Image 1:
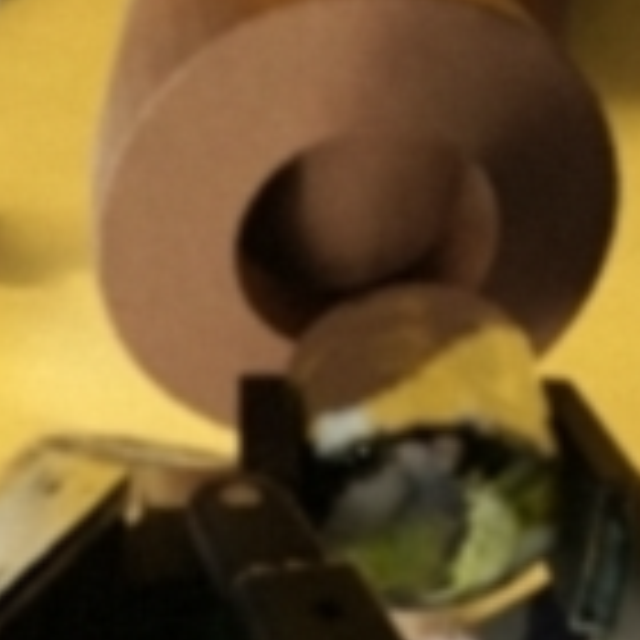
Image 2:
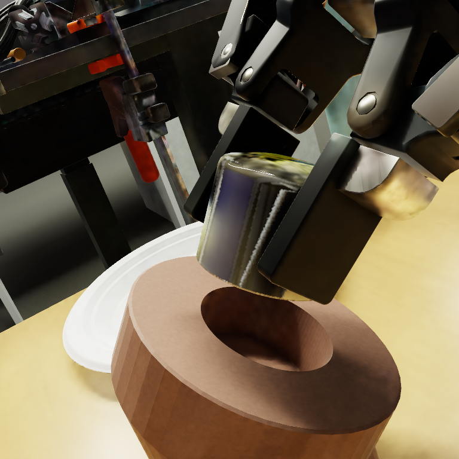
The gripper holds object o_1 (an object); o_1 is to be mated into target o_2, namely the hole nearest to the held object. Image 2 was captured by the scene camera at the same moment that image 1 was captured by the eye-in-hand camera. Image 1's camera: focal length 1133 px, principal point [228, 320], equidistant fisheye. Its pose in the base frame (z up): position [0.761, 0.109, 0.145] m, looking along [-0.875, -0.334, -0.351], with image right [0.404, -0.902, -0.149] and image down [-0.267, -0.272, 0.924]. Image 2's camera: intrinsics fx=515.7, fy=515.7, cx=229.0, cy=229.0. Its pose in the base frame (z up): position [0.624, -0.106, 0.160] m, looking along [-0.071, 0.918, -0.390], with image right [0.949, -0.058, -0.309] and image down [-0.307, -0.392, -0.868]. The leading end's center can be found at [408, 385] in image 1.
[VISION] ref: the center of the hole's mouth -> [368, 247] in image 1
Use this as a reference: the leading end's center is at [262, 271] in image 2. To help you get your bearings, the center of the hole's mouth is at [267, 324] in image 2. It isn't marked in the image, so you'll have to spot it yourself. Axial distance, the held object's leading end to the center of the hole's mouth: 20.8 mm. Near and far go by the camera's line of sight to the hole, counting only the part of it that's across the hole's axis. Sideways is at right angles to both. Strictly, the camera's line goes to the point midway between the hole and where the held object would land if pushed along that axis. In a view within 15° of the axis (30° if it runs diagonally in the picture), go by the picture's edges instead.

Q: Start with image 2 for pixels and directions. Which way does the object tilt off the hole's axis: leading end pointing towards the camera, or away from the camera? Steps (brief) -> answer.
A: If it were straight, the object would be seen about 66° from end-on
It's seen about 72° from end-on
Its rear end leans 72 - 66 = 6° away from the camera, so its leading end points towards the camera
Final answer: Towards
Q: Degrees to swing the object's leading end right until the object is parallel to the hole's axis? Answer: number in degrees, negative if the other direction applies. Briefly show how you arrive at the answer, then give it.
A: Leading end at [262, 271]
30 mm back along its center line: [289, 169]
If it were straight, that would be at [299, 174]
The difference has a component of 11.2 px left
At about 3.75 px/mm, that's 11.2 / 3.75 = 3.0 mm
Its rear end leans asin(3.0 / 30) = 6° that way, so its leading end points right
Final answer: -6
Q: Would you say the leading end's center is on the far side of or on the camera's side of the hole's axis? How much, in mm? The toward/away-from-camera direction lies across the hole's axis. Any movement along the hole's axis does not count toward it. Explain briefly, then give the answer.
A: Image 2: leading end at [262, 271], hole at [267, 324]
Image 1: leading end at [408, 385], hole at [368, 247]
Let g be the gap along the axis, d the offset away from image 2's camera, and s the offset to the right in image 2
s ≈ -7.0 mm
In image 2 it looks 13.2 mm out along the axis: 0.87 g + 0.49 d + 0.01 s = 13.2
In image 1 it looks 21.9 mm out along the axis: 0.59 g - 0.73 d - 0.36 s = 21.9
Solving: g = 20.8 mm, d = -9.8 mm
Final answer: Camera's side, 9.8 mm
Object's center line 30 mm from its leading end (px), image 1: [429, 531]
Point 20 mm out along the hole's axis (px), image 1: [397, 322]
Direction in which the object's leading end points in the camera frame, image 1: [0.03, -0.61, 0.80]
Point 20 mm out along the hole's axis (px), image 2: [288, 270]
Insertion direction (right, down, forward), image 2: [-0.30, 0.88, 0.36]
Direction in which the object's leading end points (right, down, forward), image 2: [-0.23, 0.94, 0.25]
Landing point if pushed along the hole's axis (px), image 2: [240, 331]
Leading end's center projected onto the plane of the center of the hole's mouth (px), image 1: [379, 306]
